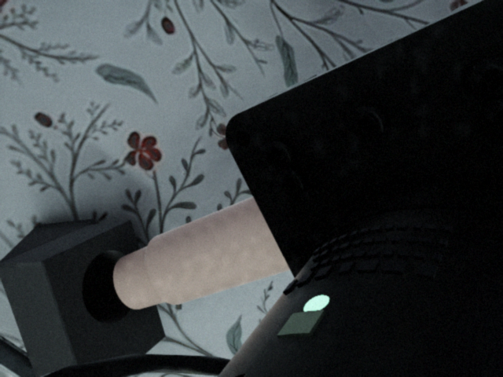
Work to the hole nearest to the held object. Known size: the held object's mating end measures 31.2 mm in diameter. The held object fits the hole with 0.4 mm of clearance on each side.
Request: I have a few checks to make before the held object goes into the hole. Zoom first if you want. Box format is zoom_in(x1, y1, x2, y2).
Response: zoom_in(0, 87, 290, 377)
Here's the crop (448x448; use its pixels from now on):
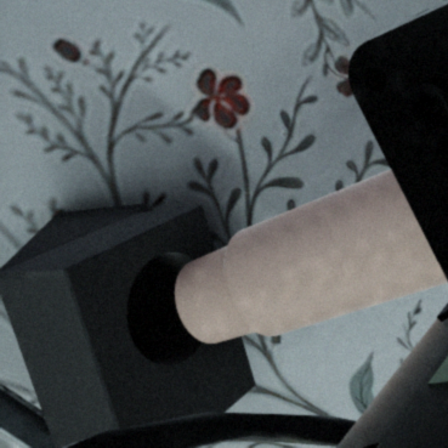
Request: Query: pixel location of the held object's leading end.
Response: [202, 302]
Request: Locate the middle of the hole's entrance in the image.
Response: [172, 307]
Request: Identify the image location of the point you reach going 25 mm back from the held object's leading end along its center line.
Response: [272, 277]
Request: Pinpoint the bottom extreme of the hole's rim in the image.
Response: [170, 365]
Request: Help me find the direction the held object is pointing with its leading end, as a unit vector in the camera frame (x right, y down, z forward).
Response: [-0.87, 0.35, 0.35]
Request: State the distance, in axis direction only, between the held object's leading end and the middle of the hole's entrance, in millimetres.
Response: 6.3
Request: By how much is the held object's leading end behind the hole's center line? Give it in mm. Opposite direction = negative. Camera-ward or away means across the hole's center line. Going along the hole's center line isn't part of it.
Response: 5.6
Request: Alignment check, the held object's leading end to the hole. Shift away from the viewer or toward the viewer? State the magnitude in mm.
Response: 5.6 mm toward
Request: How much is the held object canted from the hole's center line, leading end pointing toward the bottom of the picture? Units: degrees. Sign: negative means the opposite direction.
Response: 14
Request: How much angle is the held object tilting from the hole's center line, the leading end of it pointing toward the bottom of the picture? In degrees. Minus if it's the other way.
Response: 14
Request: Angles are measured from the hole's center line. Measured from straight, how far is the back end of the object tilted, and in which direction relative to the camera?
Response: 6°, away from the camera
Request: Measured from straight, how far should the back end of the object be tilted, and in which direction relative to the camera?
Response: 6°, toward the camera
